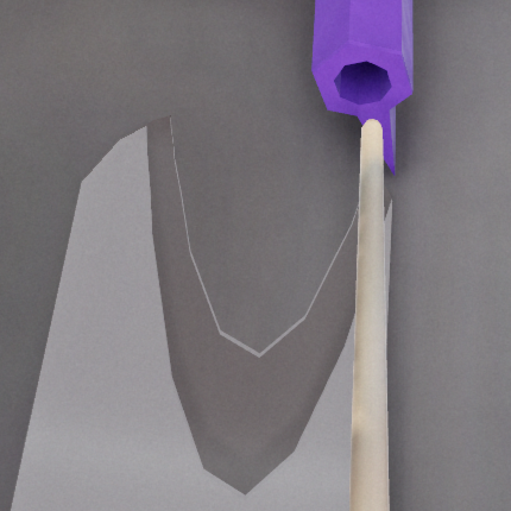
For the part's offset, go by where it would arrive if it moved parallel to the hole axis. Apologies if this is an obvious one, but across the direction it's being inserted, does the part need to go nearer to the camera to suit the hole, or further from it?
nearer

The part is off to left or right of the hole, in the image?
Right

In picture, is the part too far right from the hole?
Yes

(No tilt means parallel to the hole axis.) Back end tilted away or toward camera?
away

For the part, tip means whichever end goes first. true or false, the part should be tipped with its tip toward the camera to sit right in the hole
false

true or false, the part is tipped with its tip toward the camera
true
